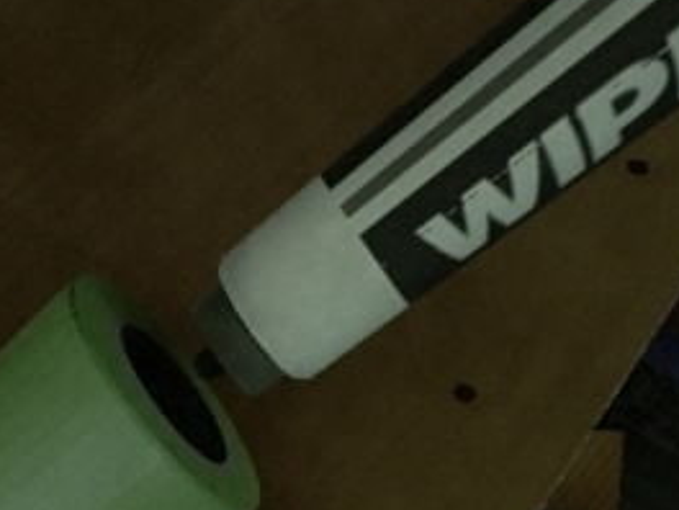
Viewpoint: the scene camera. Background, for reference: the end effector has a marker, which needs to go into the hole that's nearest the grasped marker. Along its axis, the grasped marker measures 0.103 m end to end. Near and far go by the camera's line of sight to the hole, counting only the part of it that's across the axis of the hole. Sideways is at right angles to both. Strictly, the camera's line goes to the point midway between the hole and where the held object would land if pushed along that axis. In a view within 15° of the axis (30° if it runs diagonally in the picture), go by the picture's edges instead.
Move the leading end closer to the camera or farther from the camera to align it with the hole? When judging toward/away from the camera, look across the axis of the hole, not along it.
Closer
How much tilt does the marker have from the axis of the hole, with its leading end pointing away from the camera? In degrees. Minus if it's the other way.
1
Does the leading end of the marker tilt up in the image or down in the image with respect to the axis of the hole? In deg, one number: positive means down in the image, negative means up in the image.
-1
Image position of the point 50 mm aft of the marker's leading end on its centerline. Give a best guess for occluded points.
(604, 49)
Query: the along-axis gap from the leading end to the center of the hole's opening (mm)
2.3 mm
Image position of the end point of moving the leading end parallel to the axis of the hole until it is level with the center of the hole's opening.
(183, 385)
